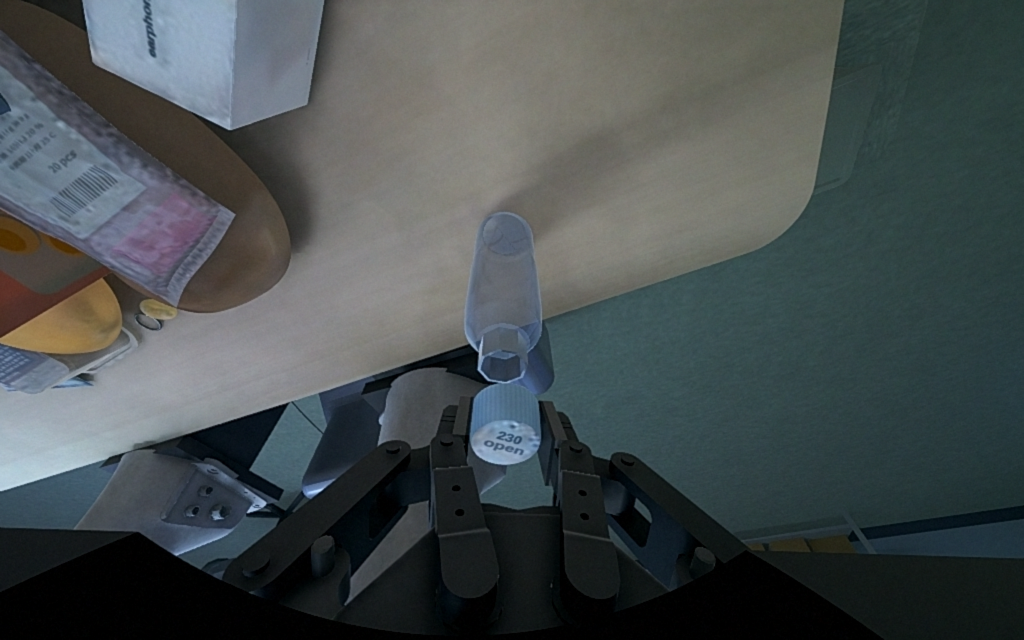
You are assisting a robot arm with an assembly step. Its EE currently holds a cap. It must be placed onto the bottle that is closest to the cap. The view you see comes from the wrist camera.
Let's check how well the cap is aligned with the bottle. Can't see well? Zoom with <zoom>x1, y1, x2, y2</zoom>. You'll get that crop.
<zoom>430, 320, 580, 470</zoom>
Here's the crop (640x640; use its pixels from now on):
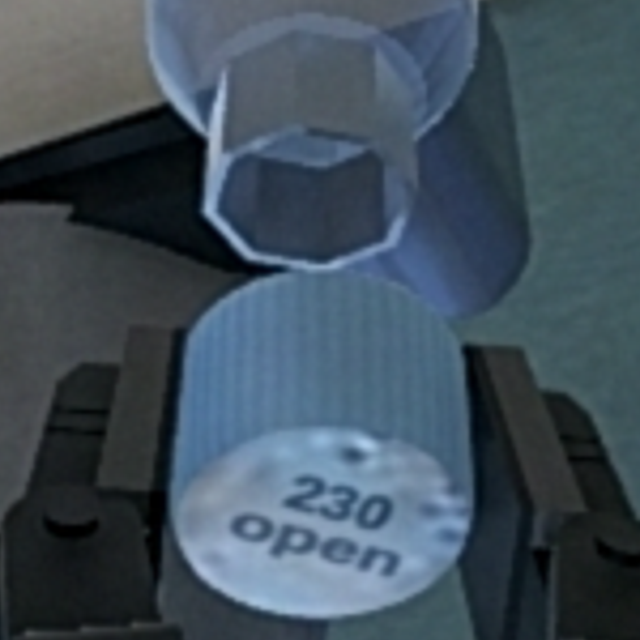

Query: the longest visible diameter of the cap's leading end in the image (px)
284 px

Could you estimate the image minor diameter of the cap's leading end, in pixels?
201 px

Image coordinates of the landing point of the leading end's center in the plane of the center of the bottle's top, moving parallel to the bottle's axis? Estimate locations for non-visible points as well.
[322, 213]

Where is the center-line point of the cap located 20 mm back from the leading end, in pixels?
[322, 509]

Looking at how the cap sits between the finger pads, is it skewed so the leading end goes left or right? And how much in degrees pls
0 degrees

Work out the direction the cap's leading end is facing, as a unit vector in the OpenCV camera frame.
[-0.02, -0.54, 0.84]

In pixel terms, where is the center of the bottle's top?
[310, 202]

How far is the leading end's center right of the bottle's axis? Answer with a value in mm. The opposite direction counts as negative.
+2

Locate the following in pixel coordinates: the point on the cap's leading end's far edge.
[320, 466]

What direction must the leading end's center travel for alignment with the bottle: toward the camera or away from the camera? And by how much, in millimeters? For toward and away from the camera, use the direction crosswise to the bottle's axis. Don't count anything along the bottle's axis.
toward, 2 mm

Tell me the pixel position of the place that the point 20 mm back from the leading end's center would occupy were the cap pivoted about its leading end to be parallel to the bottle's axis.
[320, 523]

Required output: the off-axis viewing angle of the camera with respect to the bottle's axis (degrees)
47 degrees

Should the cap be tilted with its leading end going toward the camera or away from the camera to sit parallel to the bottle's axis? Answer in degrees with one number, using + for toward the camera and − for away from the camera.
+7

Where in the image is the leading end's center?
[321, 370]

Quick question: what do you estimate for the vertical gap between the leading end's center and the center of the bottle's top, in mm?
25 mm
